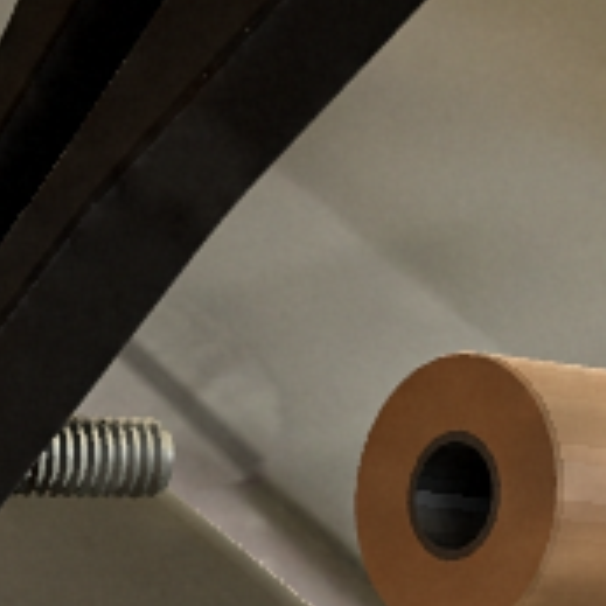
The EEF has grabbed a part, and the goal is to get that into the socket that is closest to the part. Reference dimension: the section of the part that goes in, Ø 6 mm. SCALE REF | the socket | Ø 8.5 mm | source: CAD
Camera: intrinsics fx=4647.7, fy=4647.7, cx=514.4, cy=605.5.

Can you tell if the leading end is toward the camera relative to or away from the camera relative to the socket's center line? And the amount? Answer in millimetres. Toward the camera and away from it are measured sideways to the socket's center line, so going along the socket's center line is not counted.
toward, 3.4 mm
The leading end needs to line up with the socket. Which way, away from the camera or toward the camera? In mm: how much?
away, 3.4 mm
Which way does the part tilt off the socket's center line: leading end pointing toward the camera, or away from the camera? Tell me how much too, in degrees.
toward, 21°
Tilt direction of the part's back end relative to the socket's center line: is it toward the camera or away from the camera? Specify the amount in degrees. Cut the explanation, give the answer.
away, 21°
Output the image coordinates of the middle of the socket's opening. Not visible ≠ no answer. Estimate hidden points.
[453, 495]
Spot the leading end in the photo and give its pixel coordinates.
[161, 458]
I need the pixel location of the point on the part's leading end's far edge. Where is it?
[147, 455]
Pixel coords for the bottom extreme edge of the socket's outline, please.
[447, 550]
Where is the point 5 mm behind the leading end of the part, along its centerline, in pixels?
[97, 456]
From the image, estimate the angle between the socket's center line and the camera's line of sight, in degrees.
45°
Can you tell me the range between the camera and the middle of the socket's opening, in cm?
36.6 cm
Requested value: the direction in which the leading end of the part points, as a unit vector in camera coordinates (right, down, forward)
[0.91, 0.01, 0.42]
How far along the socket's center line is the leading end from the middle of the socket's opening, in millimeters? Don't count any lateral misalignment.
33.6 mm
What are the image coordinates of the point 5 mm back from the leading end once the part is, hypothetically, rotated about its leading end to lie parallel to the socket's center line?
[109, 453]
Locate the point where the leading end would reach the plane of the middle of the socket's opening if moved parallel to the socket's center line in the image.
[484, 492]
